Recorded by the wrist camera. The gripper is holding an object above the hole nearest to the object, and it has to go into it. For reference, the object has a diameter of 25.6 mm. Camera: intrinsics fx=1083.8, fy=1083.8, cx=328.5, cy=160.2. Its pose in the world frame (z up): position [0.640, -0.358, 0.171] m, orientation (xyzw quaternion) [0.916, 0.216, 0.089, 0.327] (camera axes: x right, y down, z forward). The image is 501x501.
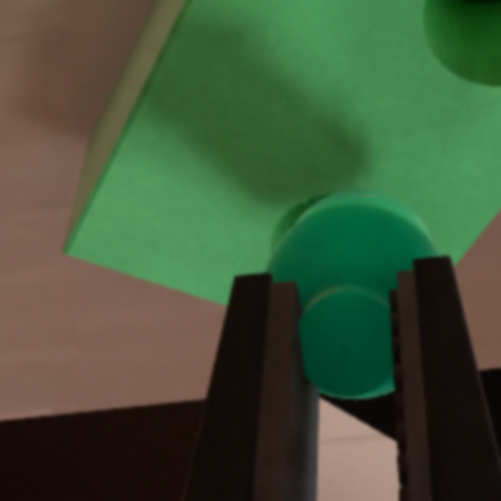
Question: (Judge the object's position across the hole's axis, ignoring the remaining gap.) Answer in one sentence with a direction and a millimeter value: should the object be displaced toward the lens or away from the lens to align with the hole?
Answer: It should be displaced 15 mm away from the lens.
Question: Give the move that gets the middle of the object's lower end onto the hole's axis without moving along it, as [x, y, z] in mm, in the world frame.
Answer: [5.5, -14.2, 0.0]
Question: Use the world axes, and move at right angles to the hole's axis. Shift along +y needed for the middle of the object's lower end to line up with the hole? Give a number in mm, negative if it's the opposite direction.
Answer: -14
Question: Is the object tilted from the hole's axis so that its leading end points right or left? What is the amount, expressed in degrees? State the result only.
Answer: Right, 3°
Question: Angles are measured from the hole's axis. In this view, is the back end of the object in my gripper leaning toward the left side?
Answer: Yes
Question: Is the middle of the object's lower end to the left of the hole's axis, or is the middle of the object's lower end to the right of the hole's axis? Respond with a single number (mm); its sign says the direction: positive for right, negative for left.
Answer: +2
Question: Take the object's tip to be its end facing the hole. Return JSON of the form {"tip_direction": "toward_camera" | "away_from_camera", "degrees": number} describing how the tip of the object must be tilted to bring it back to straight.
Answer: {"tip_direction": "toward_camera", "degrees": 32}
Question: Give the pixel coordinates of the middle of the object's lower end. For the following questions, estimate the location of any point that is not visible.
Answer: (360, 264)
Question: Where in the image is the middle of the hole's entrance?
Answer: (344, 248)
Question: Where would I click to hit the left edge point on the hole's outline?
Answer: (269, 252)
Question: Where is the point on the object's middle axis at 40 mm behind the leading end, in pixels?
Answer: (348, 343)
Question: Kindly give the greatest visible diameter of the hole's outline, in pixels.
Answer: 150 px
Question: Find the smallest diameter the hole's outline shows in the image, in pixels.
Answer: 108 px
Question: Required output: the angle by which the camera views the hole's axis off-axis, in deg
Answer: 44°
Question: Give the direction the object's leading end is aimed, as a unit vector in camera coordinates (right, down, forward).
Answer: [0.06, -0.14, 0.99]
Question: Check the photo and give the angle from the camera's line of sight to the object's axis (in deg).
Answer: 14°
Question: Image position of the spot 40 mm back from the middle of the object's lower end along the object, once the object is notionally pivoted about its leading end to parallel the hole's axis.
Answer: (374, 491)
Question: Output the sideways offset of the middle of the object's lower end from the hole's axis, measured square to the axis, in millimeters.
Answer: 15 mm
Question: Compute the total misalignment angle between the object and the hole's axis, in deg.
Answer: 32°
